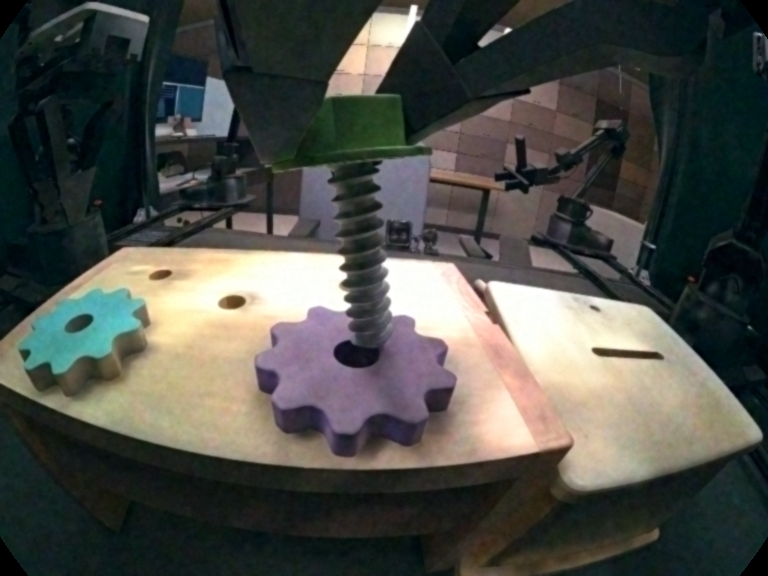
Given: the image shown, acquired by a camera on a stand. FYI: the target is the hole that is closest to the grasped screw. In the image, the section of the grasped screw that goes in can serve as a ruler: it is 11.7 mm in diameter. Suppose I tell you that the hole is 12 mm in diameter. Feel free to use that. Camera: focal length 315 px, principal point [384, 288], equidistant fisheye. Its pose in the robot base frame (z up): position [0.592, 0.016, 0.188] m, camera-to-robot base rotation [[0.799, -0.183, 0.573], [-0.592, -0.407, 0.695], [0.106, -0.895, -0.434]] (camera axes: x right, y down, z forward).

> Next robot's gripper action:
Swing the grasped screw's top 11° right and 3° towards the camera, pivoting on its leading end. Shift the grasped screw 3.3 mm left and 3.6 mm towards the camera. Then slide it straight in.

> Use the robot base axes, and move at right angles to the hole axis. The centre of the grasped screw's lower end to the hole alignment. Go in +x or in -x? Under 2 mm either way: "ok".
-x

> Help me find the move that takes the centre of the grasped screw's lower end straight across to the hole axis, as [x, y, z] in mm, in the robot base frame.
[-4.8, -0.9, 0.0]

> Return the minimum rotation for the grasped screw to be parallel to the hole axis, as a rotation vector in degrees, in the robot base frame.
[9, 7, 0]

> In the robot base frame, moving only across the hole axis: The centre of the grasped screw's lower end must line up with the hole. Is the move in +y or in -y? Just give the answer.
-y

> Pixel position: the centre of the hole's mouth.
[356, 352]

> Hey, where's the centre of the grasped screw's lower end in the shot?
[370, 340]

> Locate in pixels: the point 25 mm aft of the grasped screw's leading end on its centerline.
[359, 250]

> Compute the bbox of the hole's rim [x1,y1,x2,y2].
[333, 339, 379, 367]

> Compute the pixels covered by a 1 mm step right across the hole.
3.8

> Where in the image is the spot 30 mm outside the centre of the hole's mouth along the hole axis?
[365, 242]

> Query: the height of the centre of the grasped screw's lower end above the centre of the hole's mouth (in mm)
1.8

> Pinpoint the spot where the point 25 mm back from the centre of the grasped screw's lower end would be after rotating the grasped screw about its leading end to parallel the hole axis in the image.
[379, 251]

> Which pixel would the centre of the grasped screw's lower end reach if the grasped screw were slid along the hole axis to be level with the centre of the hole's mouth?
[369, 345]
